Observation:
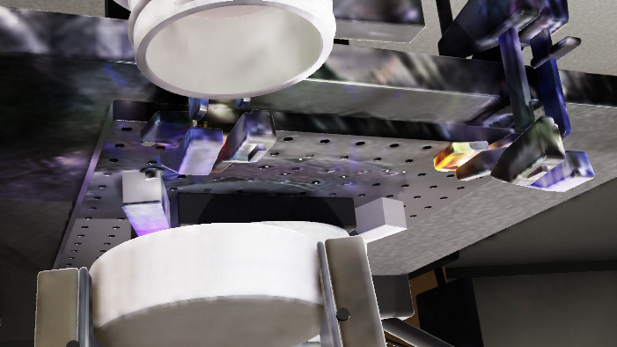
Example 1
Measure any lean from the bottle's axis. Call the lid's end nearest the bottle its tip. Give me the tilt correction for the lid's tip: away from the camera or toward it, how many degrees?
Toward the camera, 6°
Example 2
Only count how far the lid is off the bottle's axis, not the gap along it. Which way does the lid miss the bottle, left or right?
left
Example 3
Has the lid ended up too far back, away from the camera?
Yes
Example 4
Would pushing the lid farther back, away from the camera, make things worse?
Yes
